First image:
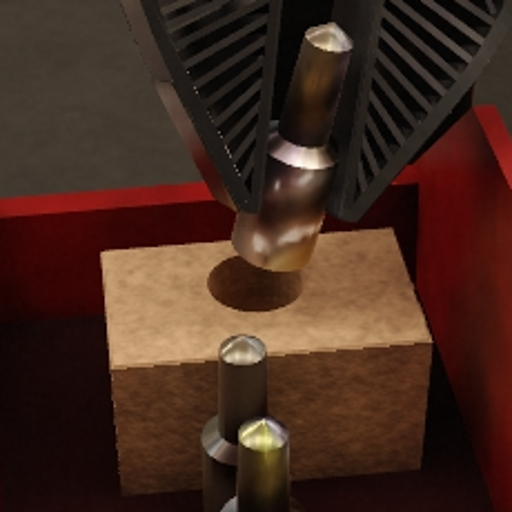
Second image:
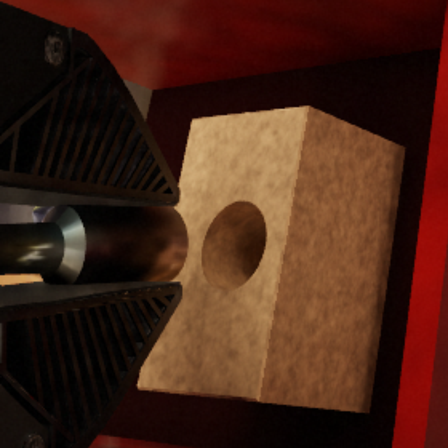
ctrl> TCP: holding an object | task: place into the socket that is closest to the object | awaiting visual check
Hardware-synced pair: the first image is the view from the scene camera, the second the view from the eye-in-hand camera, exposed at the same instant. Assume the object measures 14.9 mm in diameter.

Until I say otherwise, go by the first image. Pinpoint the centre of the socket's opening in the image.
[256, 282]

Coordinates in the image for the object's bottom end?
[271, 246]

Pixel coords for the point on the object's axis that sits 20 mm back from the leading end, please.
[297, 152]

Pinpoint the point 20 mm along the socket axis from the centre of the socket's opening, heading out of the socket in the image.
[256, 192]

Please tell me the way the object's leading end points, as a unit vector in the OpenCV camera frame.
[-0.19, 0.74, 0.64]

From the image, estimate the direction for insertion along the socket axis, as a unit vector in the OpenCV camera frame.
[0.03, 0.75, 0.66]

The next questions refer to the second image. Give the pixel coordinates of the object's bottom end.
[163, 244]

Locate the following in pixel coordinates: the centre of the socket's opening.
[233, 245]

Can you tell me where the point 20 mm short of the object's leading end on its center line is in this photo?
[68, 247]

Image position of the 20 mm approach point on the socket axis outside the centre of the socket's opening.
[152, 224]

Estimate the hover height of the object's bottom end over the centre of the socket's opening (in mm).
12.3

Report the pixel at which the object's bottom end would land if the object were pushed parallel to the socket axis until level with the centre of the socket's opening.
[211, 256]

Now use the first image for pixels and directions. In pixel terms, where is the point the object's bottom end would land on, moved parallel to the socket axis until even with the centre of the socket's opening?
[271, 300]

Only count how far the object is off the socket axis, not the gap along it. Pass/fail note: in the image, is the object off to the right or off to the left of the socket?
Off to the right

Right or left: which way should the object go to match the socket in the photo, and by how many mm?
Left, 2.8 mm

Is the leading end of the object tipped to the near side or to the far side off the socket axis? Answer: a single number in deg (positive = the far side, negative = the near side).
-1

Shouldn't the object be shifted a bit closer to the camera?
No

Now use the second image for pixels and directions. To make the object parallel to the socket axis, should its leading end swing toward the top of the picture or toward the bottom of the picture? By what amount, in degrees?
13° down

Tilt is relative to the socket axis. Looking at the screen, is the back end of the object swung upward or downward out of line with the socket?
downward

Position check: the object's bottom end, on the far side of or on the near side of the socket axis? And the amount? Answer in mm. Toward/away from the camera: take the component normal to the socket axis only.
5.4 mm to the far side

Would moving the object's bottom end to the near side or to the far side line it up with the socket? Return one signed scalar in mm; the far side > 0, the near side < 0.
-5.4
